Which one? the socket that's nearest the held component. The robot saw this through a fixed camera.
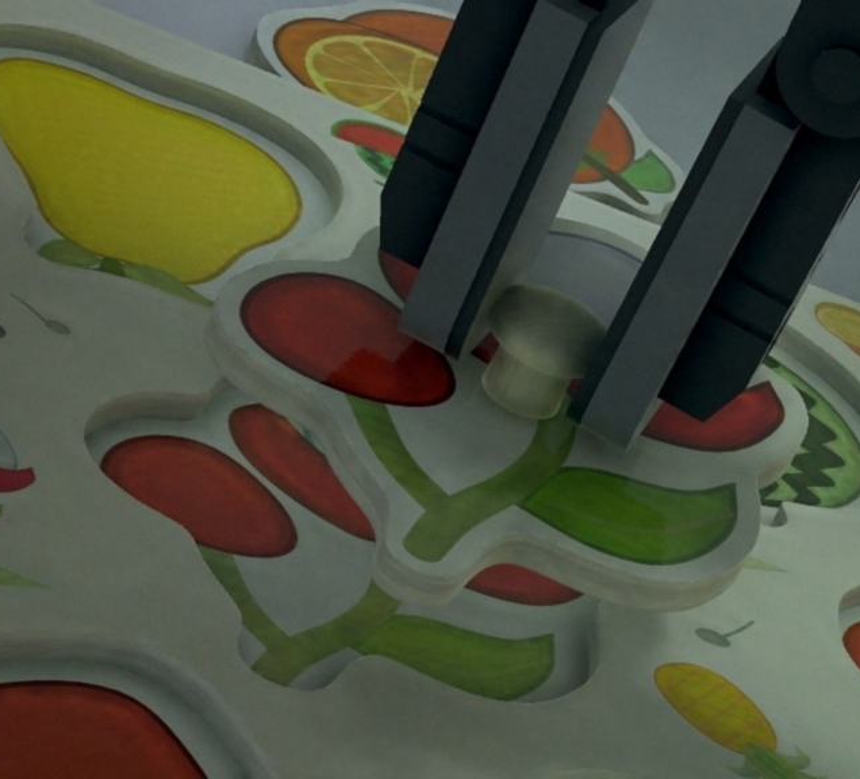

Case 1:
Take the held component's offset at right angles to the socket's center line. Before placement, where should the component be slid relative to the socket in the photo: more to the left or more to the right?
It should be slid more to the left.
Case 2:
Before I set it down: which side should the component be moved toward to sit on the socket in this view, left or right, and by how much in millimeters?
Left, 8.0 millimeters
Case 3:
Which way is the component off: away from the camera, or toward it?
toward
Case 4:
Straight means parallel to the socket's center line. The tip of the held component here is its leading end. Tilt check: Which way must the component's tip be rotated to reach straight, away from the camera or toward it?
The tip must be rotated 4.2° toward the camera.
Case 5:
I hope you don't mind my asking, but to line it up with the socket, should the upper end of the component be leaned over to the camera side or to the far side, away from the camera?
Far side
